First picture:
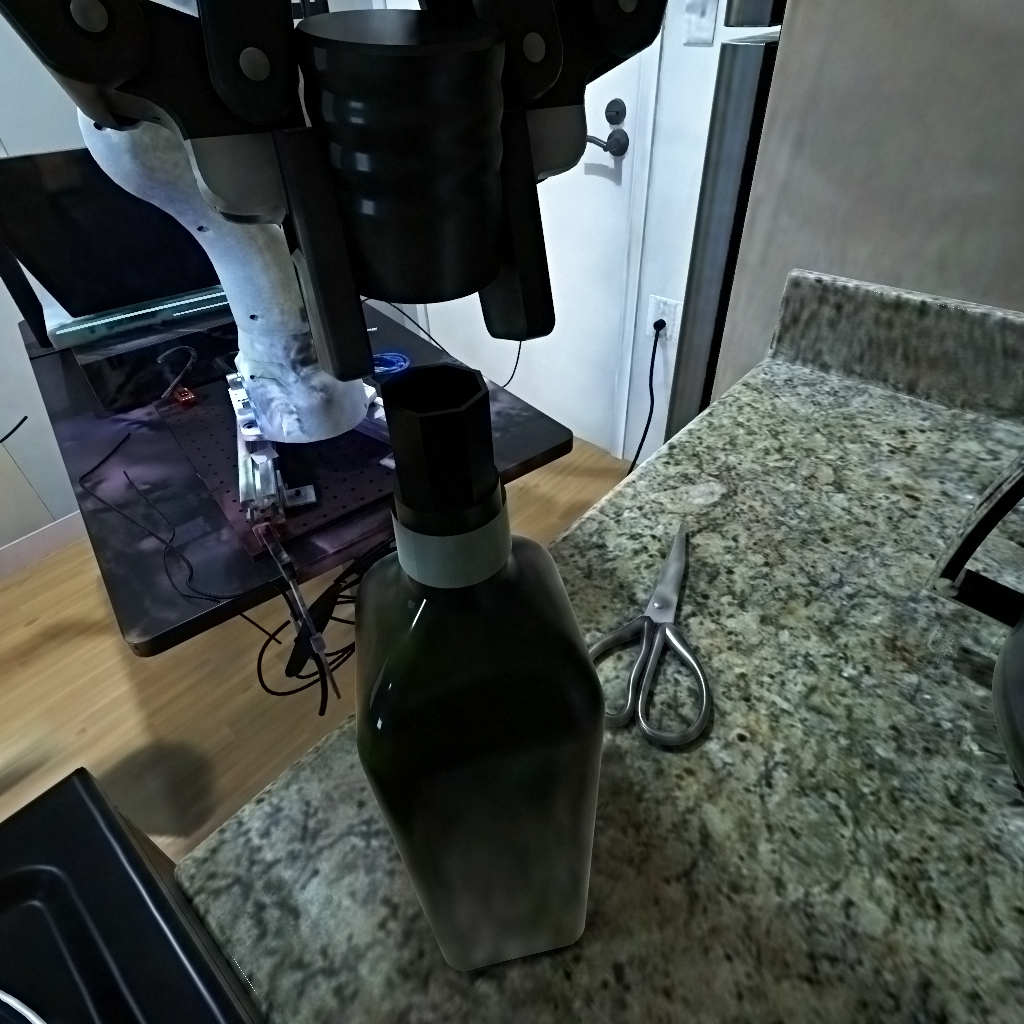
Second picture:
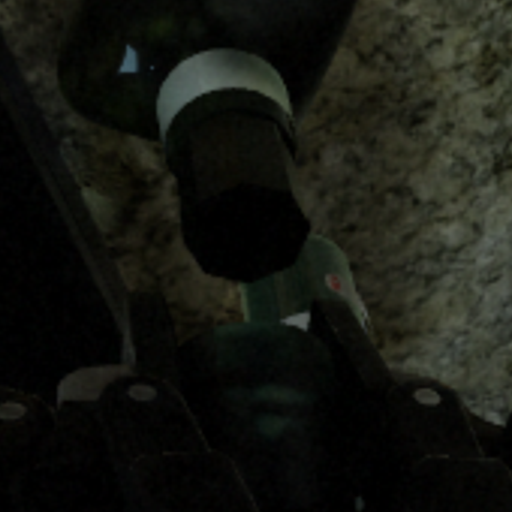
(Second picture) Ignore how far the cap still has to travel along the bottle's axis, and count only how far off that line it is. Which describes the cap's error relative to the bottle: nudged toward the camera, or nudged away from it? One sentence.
It's nudged away from the camera.
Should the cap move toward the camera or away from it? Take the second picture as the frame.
toward
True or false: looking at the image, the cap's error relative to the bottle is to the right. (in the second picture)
False
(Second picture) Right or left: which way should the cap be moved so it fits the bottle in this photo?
right
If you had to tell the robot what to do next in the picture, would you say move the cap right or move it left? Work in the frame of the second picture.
I'd say move it right.
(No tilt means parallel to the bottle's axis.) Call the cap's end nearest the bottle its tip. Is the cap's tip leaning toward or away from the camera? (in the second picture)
It's leaning toward the camera.
